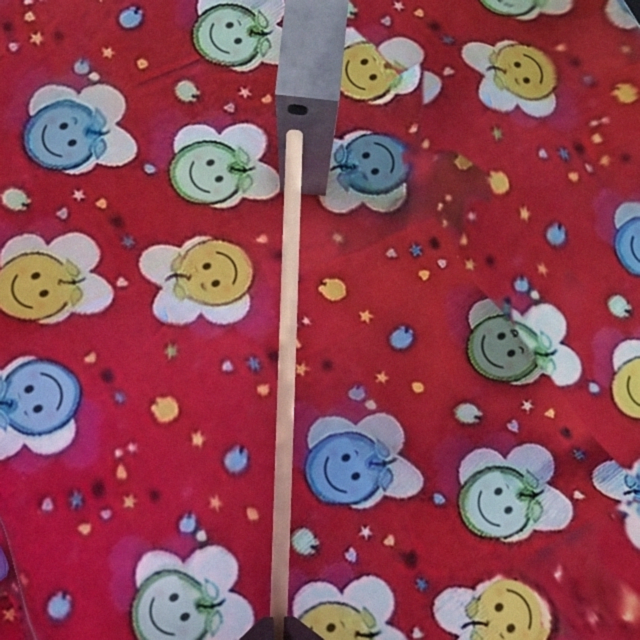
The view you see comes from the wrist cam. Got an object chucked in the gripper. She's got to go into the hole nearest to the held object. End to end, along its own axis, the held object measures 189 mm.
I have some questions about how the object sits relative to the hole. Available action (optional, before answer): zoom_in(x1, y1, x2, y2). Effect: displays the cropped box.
zoom_in(220, 70, 400, 250)
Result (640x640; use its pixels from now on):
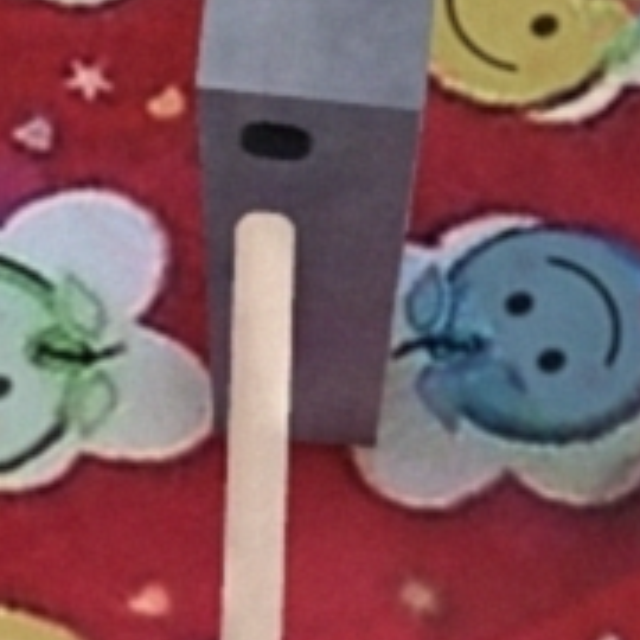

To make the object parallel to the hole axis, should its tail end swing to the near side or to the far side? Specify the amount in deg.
0°

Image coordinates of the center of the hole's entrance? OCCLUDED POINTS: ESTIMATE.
(276, 141)

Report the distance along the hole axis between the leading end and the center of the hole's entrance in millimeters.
6.0 mm

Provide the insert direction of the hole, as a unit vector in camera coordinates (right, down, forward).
[0.09, -0.98, 0.18]

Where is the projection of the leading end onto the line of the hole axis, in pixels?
(268, 210)

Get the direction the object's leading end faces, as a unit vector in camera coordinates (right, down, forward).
[0.02, -0.98, 0.18]

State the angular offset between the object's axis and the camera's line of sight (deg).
63°

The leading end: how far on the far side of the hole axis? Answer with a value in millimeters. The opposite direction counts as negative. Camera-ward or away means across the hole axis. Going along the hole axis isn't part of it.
2.4

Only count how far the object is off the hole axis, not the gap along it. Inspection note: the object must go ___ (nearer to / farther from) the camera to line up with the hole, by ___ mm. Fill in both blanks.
Nearer to, 2.4 mm

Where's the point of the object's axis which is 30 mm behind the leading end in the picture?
(253, 578)

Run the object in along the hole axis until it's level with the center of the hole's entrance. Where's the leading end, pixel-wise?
(272, 155)

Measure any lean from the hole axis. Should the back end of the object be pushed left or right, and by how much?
Left, 4°

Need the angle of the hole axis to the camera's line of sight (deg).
62°

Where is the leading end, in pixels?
(265, 223)
